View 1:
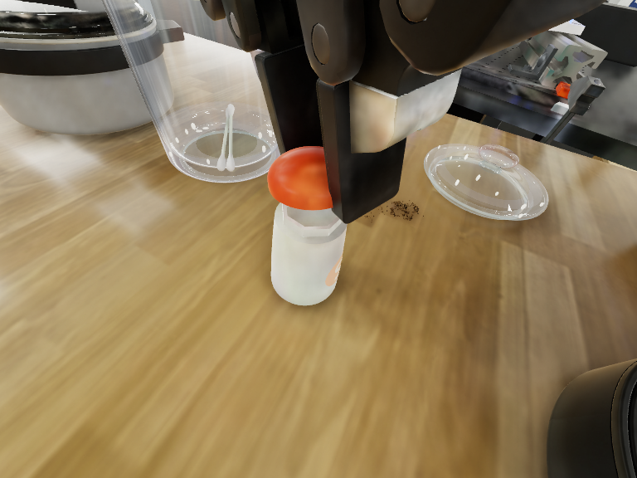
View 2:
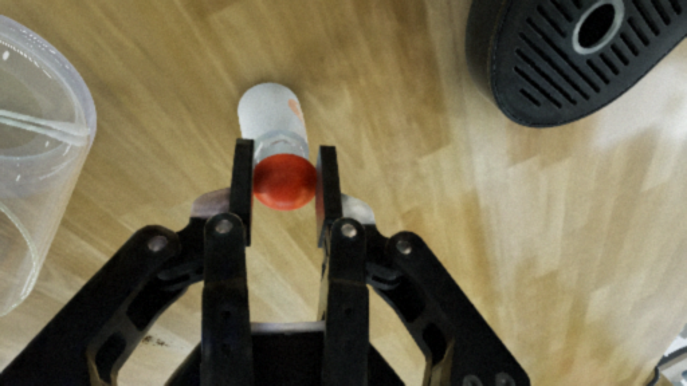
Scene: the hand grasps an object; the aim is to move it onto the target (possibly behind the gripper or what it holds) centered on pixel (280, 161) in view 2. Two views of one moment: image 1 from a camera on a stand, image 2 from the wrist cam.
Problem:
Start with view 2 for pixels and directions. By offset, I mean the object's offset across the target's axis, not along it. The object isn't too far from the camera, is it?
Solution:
Yes, it is.

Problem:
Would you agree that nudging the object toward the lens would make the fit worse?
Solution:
No

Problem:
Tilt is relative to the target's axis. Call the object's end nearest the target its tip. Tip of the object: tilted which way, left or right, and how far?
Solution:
7.2° to the right

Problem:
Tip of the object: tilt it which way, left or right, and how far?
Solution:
7.2° to the left

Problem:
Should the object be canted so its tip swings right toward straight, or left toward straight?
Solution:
Left
